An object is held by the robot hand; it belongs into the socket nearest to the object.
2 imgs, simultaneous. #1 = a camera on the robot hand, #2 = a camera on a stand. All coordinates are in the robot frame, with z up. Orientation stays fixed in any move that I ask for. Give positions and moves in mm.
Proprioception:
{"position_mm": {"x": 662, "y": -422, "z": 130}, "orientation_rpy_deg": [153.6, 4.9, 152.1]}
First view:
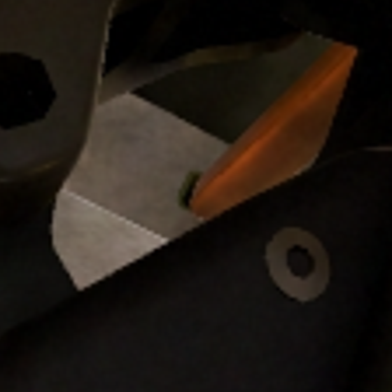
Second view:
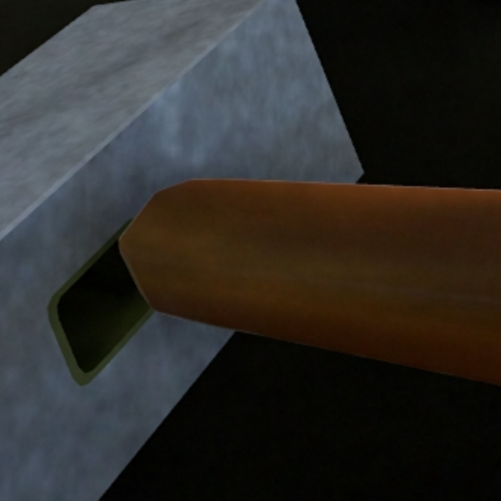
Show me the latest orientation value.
[153.6, 4.9, 152.1]
